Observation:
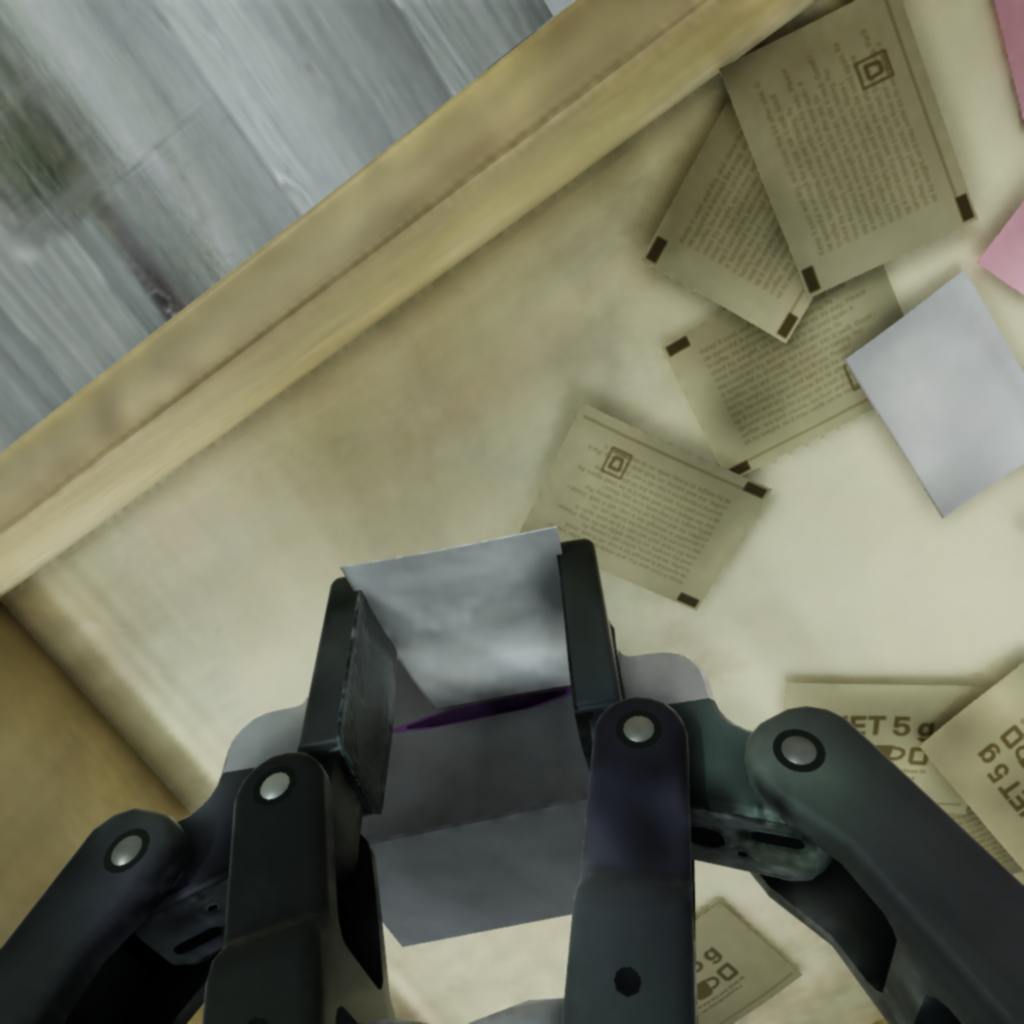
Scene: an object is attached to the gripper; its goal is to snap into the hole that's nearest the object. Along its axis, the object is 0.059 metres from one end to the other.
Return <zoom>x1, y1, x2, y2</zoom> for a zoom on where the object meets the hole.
<zoom>250, 330, 680, 760</zoom>
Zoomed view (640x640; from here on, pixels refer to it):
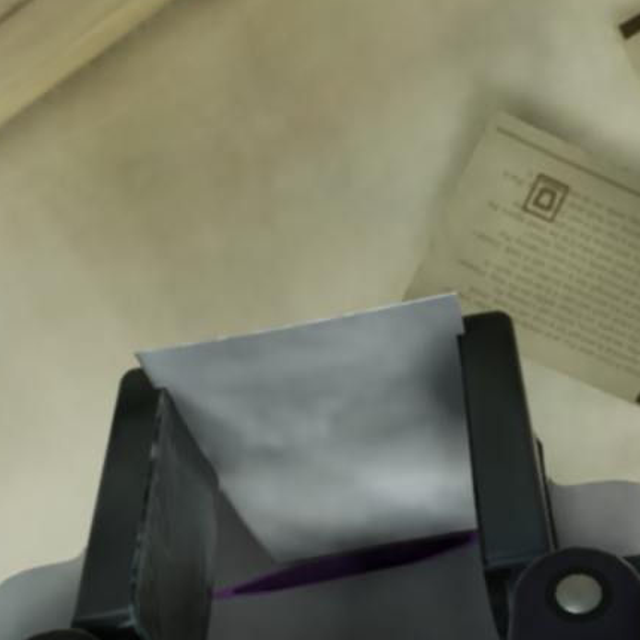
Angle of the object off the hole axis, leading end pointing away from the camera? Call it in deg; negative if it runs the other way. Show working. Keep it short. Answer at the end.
Leading end at x=393, y=543
50 mm back along its center line: x=306, y=366
If it were straight, that would be at x=296, y=298
The difference has a component of 57.3 px towards the camera
At about 4.81 px/mm, that's 57.3 / 4.81 = 11.9 mm
Its back end leans asin(11.9 / 50) = 14° that way, so its leading end points away from the camera
=> 14
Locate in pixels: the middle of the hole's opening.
x=351, y=565
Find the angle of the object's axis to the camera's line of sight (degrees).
27
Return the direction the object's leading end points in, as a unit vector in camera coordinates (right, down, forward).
[0.21, 0.62, 0.76]
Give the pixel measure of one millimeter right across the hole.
6.5
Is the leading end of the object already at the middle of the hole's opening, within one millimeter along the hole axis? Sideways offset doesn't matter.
yes
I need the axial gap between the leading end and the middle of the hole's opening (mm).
1.0
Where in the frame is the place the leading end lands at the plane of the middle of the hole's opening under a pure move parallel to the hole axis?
x=394, y=547
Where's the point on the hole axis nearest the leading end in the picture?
x=349, y=561
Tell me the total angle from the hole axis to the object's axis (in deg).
14
